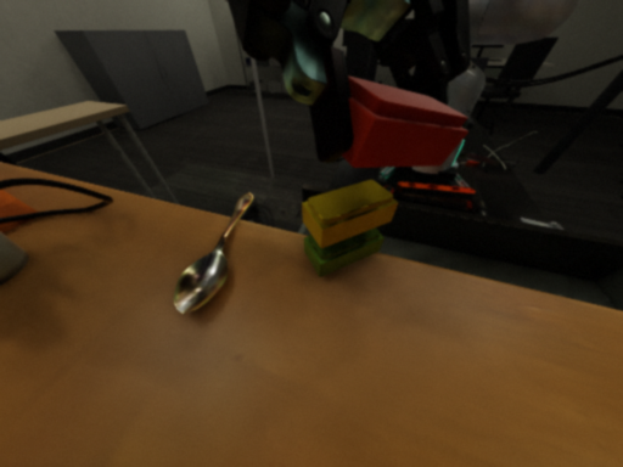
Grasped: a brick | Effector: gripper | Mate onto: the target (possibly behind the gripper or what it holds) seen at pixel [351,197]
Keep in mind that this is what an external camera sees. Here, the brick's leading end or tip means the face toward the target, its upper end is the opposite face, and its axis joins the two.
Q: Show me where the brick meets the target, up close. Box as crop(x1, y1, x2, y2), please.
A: crop(240, 20, 520, 300)
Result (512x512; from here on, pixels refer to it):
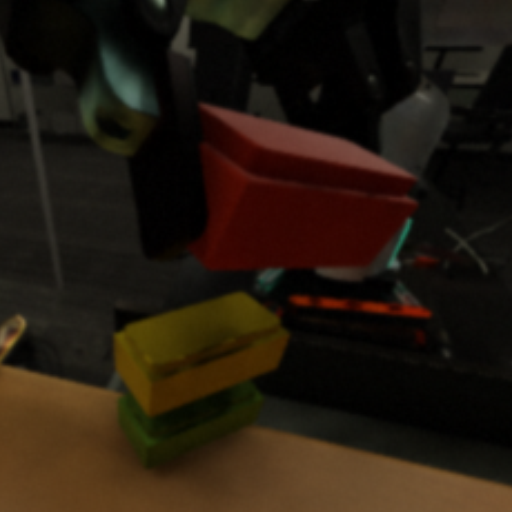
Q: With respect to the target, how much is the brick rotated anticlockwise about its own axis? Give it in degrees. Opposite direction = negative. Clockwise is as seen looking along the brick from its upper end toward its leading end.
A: 0
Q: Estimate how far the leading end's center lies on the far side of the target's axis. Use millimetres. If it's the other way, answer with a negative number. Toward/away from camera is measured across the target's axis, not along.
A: -8.6
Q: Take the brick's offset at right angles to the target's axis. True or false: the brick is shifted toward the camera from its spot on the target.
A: True
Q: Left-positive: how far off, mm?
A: -13.2 mm
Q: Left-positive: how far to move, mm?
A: 13.2 mm
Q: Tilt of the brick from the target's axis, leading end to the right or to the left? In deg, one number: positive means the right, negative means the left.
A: -15
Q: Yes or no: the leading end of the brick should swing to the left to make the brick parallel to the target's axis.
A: No
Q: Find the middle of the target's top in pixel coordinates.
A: (203, 323)
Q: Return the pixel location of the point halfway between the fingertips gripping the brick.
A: (276, 269)
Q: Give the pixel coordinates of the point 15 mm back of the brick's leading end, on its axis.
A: (294, 182)
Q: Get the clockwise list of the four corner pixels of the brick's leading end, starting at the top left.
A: (145, 203), (299, 215), (368, 267), (206, 271)
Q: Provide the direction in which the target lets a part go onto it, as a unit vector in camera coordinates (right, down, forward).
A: [0.01, 0.69, 0.72]
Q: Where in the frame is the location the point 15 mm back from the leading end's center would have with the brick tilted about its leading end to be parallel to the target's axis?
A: (278, 179)
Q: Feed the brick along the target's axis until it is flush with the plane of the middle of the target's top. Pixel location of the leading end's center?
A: (235, 343)
